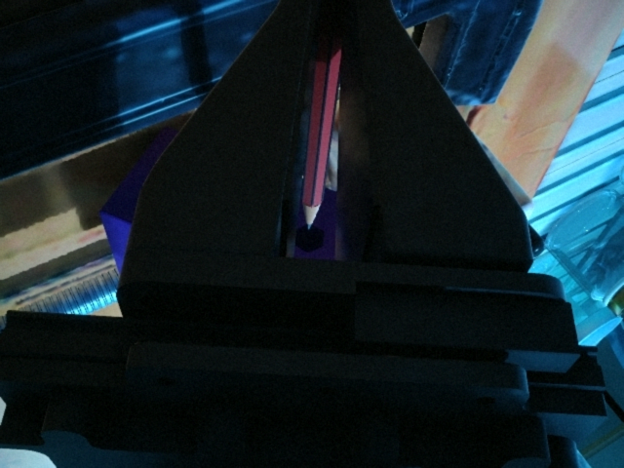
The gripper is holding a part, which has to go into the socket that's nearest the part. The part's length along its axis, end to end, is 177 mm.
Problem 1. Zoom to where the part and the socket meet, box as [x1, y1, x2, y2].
[220, 160, 360, 300]
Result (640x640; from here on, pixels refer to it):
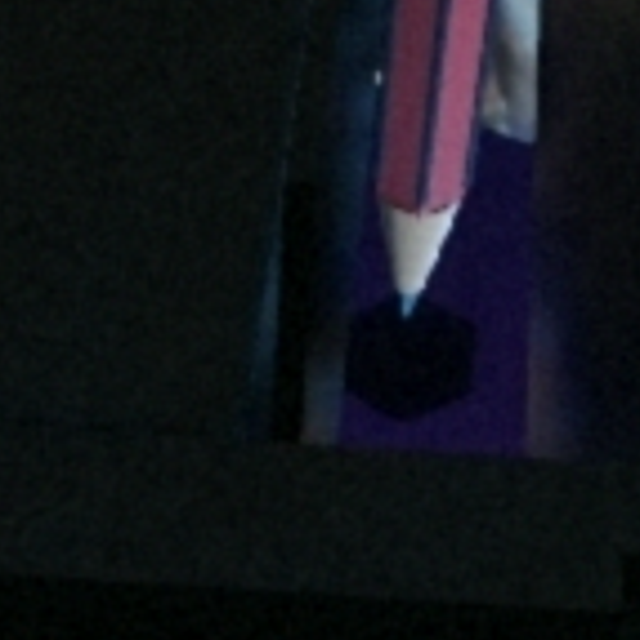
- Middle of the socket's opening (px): [407, 356]
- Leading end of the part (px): [404, 313]
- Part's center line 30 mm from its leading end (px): [429, 96]
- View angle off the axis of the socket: 34°
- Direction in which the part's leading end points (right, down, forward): [-0.06, 0.45, 0.89]
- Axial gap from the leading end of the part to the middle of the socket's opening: 7 mm
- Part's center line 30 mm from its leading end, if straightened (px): [428, 50]
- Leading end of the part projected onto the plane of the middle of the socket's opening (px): [400, 364]
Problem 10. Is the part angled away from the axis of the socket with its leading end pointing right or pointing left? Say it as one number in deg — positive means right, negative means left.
-1
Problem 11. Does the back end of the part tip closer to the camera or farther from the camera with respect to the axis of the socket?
Closer
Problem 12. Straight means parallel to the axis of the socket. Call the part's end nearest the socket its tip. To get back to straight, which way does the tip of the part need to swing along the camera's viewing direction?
Toward the camera
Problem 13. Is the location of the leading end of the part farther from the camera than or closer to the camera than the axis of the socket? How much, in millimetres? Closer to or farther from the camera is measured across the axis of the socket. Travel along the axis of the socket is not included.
Closer, 1 mm
